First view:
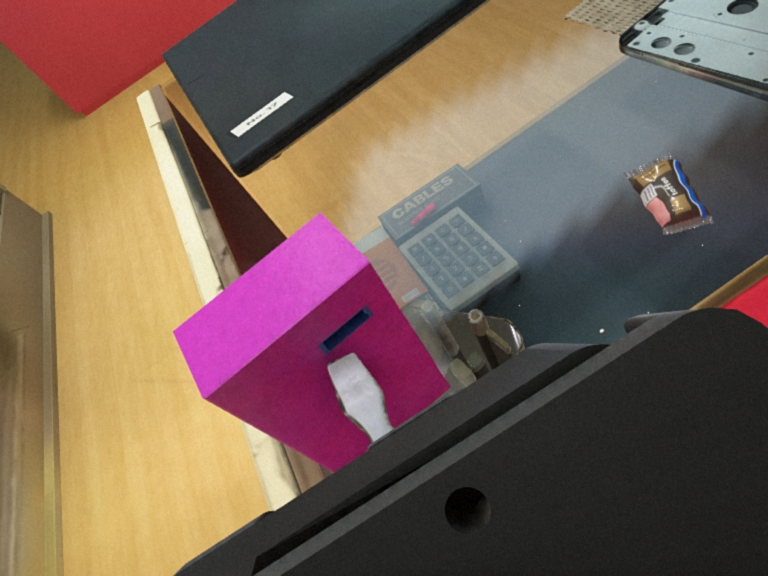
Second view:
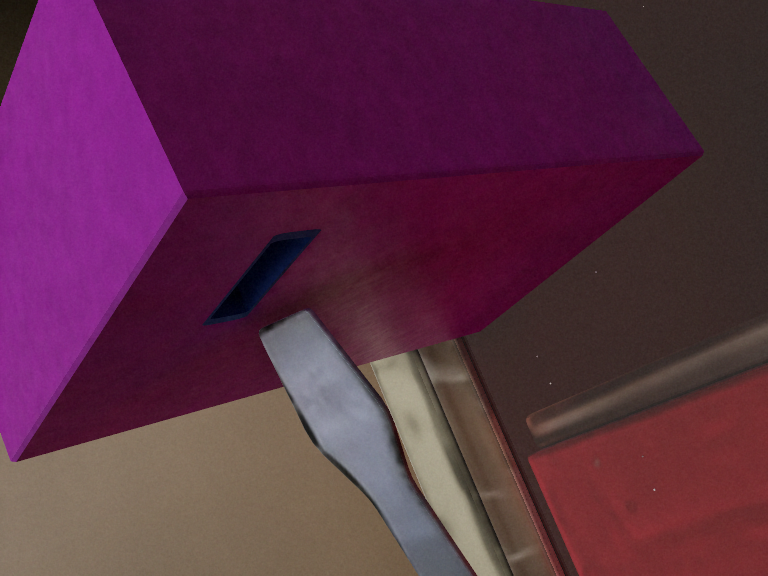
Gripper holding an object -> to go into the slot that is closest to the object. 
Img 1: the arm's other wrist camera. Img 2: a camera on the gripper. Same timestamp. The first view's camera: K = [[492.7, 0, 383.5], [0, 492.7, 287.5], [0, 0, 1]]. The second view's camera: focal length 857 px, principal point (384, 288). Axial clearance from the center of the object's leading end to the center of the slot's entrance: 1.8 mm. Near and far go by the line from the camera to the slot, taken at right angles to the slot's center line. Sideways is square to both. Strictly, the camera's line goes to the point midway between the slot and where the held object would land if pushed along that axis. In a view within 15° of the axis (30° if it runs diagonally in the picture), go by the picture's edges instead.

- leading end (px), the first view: (338, 357)
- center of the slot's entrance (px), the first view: (346, 329)
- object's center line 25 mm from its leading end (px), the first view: (376, 423)
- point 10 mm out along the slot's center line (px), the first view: (362, 349)
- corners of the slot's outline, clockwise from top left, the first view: (321, 343), (363, 308), (369, 316), (329, 351)
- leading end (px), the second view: (279, 315)
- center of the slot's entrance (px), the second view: (259, 279)
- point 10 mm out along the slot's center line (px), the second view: (295, 353)
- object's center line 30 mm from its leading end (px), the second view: (408, 513)
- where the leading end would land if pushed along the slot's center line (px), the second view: (273, 304)
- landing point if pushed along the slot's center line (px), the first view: (336, 353)

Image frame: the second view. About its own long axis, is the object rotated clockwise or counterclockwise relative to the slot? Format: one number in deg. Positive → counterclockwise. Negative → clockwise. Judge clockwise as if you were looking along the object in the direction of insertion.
-6

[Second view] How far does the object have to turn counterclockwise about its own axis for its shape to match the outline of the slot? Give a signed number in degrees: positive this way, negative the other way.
6

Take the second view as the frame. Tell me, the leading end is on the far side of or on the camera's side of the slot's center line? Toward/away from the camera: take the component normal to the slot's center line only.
far side

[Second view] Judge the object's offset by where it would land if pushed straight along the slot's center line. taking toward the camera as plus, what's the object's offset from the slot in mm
-10.0 mm

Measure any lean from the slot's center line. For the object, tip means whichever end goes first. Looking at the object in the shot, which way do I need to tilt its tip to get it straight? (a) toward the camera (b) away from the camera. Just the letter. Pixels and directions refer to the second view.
b

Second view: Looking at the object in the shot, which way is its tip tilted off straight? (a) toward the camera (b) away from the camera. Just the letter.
a

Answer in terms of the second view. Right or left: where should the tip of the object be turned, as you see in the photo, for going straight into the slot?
right

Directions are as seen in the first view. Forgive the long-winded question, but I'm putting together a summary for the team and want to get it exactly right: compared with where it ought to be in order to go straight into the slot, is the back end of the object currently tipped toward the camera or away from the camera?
Away

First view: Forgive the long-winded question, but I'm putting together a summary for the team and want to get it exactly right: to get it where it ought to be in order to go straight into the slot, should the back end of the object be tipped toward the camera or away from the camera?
Toward
